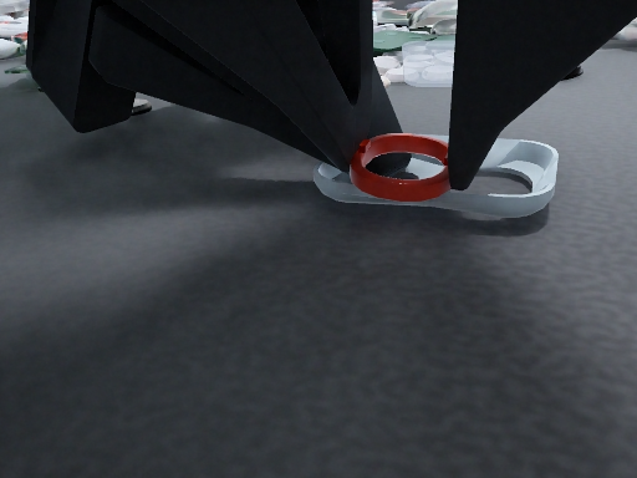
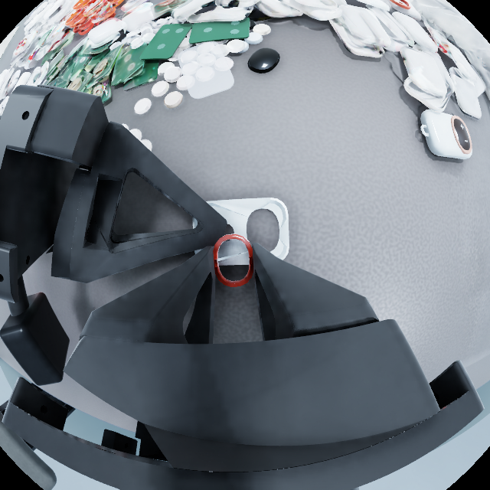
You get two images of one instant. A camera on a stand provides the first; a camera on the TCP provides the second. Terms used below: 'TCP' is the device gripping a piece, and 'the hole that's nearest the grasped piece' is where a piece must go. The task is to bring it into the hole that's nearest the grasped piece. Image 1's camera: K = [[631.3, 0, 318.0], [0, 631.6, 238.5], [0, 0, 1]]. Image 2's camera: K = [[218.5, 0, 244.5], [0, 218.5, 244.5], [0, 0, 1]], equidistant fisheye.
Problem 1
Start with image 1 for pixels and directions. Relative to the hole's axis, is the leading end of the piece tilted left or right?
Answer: left

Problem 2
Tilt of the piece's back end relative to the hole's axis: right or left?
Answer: right

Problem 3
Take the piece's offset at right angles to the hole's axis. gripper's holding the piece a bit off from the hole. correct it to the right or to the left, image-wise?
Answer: to the right

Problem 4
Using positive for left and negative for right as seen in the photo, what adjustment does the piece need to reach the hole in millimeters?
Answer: -7 mm

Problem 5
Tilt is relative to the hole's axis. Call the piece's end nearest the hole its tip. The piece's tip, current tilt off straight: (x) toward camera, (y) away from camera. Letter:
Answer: y

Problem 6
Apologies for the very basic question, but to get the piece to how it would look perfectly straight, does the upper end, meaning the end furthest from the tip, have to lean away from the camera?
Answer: Yes

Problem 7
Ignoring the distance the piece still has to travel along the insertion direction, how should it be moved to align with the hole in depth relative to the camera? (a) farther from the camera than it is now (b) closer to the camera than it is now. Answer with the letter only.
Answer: a

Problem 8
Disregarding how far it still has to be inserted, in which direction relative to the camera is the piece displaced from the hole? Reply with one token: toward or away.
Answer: toward
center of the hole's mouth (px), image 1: (435, 161)
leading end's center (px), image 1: (404, 173)
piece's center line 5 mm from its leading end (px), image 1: (406, 151)
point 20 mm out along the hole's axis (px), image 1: (438, 75)
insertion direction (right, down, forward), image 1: [0.06, 0.89, 0.46]
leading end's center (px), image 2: (233, 260)
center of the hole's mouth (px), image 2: (239, 232)
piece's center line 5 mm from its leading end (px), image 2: (233, 261)
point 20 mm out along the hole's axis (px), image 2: (235, 233)
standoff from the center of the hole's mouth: 3 mm
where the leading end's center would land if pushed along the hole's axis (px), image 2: (234, 259)
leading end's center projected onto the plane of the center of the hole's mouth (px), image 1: (404, 184)
